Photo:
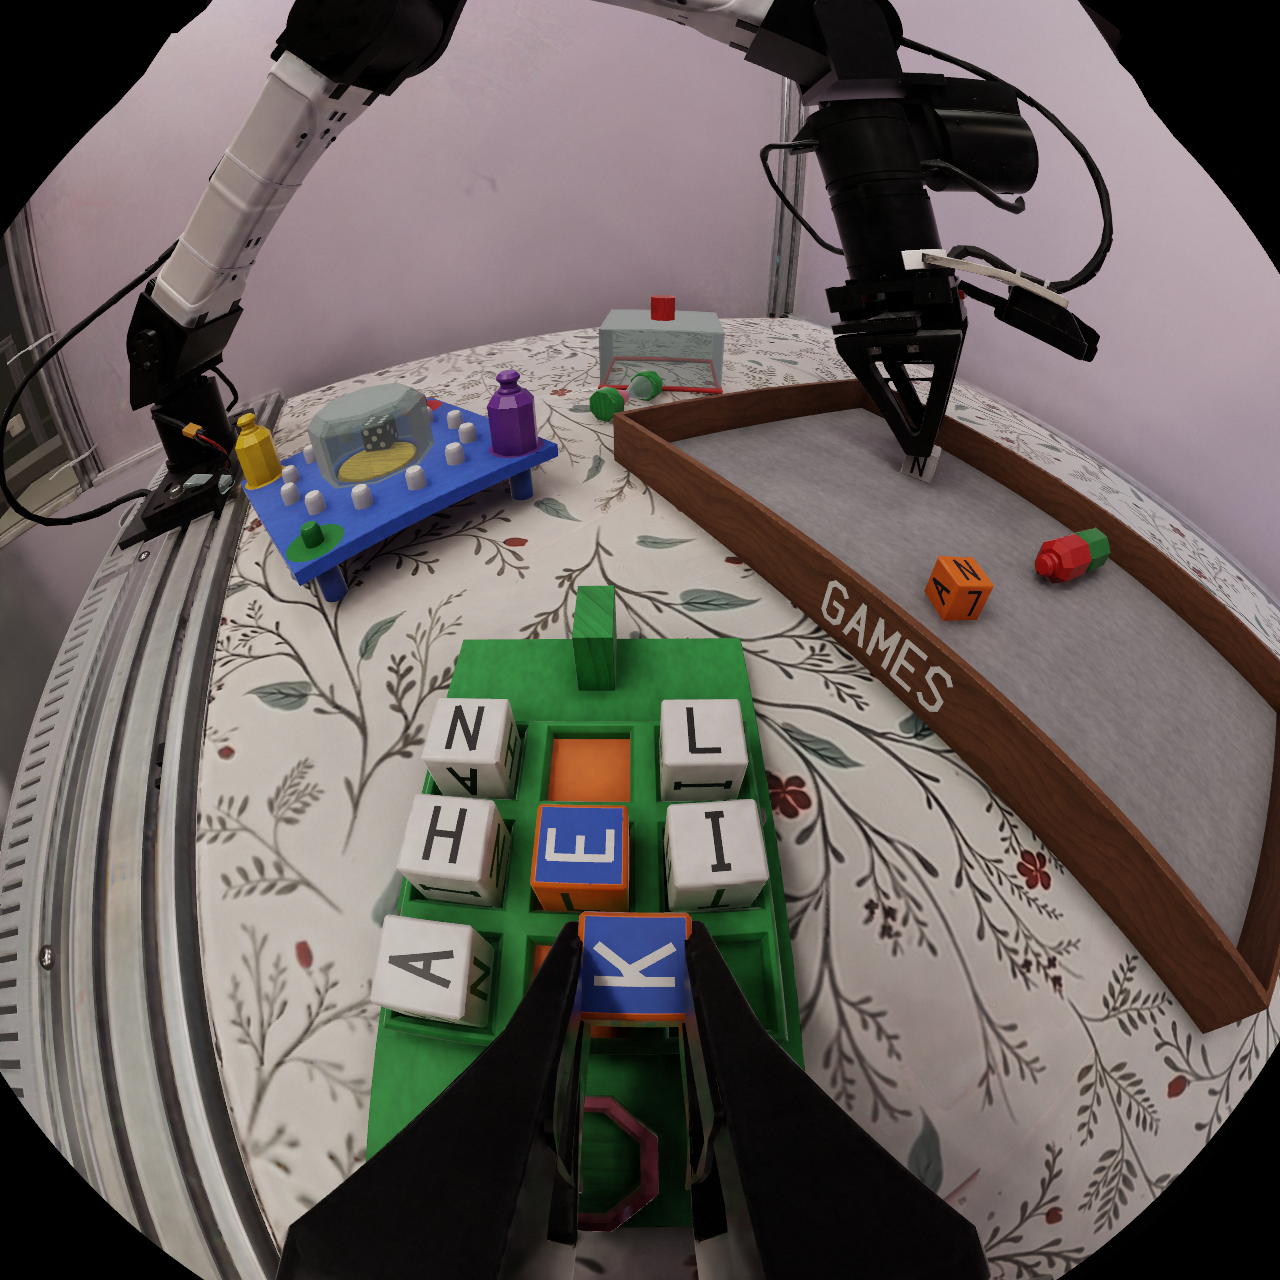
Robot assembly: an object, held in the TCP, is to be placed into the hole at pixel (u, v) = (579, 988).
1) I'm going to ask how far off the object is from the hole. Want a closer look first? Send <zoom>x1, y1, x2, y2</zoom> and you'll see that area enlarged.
<zoom>480, 770, 830, 1120</zoom>
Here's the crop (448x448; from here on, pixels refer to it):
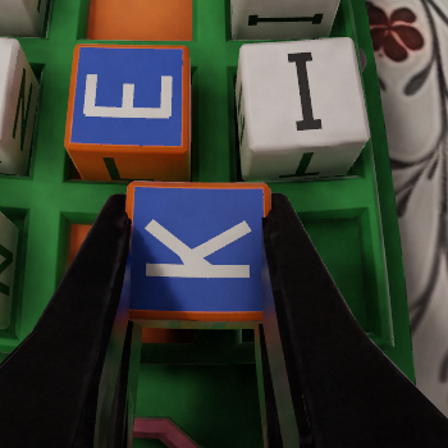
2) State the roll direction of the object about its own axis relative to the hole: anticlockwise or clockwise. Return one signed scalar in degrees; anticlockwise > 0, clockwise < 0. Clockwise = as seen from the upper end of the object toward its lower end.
-1
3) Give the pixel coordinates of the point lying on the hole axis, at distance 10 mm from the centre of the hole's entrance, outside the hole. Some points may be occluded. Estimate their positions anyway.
(120, 271)
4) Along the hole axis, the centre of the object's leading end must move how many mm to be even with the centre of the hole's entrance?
Unclear when looking along the axis: roughly 0 to 13 mm. A look from the side would settle it.
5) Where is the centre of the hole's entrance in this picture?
(127, 280)
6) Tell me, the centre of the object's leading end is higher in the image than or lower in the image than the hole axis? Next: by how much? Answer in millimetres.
1.3 mm higher
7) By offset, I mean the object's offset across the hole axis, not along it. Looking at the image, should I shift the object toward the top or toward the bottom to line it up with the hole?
Shift it toward the bottom of the image.
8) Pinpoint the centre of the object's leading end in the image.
(197, 270)
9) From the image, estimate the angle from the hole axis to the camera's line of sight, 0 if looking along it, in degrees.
10
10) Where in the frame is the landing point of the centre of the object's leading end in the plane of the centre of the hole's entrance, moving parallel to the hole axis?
(197, 274)
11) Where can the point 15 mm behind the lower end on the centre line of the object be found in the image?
(197, 255)
